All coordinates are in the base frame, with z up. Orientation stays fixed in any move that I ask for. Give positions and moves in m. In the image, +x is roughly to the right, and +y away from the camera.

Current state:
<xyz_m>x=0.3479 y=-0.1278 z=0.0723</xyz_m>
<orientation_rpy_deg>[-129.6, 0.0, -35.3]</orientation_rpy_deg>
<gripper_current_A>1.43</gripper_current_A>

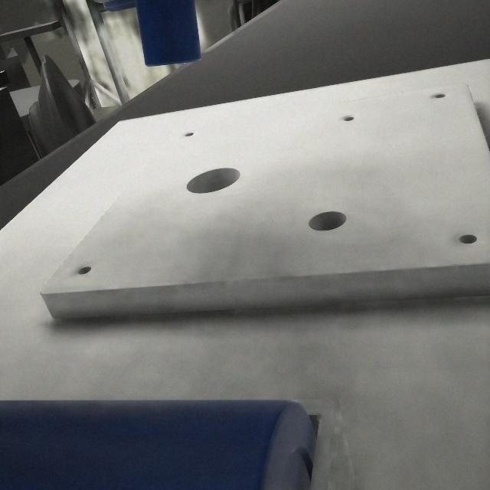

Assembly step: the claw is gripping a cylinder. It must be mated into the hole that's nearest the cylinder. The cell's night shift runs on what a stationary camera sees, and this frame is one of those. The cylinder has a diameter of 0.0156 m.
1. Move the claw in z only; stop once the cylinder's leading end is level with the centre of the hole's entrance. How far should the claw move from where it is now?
x=0.0000 y=0.0000 z=-0.0355
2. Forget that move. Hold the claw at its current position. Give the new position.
x=0.3479 y=-0.1278 z=0.0723
